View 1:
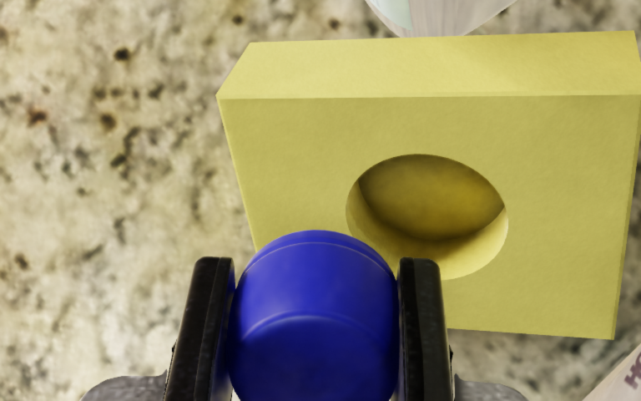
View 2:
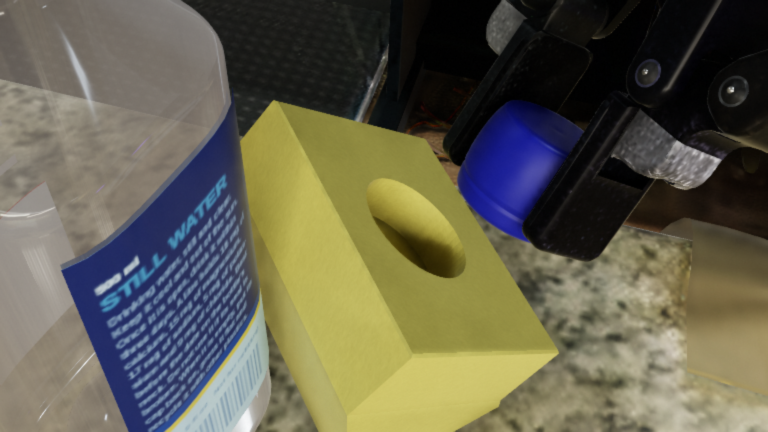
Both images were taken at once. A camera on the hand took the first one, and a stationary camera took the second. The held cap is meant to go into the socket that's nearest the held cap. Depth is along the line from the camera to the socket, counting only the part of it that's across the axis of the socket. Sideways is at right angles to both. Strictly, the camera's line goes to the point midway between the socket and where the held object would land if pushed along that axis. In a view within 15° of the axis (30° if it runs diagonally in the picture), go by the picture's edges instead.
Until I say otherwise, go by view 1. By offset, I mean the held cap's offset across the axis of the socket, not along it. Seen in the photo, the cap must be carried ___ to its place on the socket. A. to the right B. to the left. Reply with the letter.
A

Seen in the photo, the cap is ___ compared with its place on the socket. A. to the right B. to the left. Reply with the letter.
B

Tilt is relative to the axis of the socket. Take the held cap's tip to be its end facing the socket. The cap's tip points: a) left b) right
a

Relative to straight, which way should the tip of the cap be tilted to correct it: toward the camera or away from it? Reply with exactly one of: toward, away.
toward

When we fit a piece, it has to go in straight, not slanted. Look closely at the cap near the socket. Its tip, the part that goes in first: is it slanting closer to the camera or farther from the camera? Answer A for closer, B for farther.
B
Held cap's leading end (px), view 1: [319, 291]
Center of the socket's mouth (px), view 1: [424, 221]
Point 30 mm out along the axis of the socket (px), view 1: [405, 324]
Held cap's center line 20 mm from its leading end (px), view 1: [313, 365]
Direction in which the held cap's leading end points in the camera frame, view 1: [0.05, -0.51, 0.86]
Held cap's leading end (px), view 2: [507, 209]
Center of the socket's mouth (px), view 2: [417, 226]
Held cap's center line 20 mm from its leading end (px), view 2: [551, 142]
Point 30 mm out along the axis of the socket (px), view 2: [492, 152]
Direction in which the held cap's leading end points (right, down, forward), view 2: [-0.45, 0.78, 0.44]
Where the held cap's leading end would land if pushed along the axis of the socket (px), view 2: [437, 275]
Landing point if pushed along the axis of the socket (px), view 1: [346, 205]
